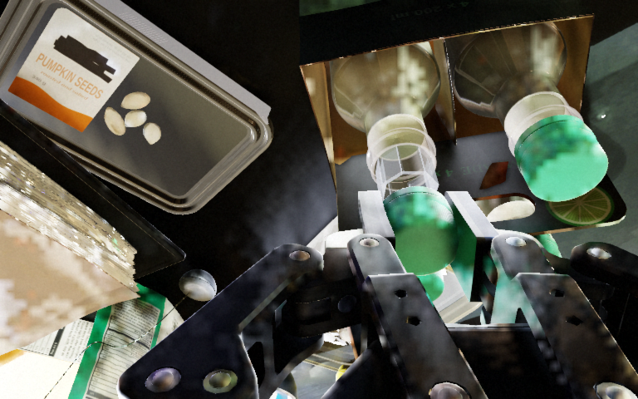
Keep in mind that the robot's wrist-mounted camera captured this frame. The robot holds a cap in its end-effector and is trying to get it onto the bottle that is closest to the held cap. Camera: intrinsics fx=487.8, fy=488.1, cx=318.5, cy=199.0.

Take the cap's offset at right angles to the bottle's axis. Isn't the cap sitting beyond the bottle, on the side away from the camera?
Yes
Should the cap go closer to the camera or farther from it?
Closer
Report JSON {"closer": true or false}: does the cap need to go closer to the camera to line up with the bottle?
{"closer": true}
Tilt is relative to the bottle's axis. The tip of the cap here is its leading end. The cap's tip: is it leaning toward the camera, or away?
away
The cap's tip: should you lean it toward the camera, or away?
toward
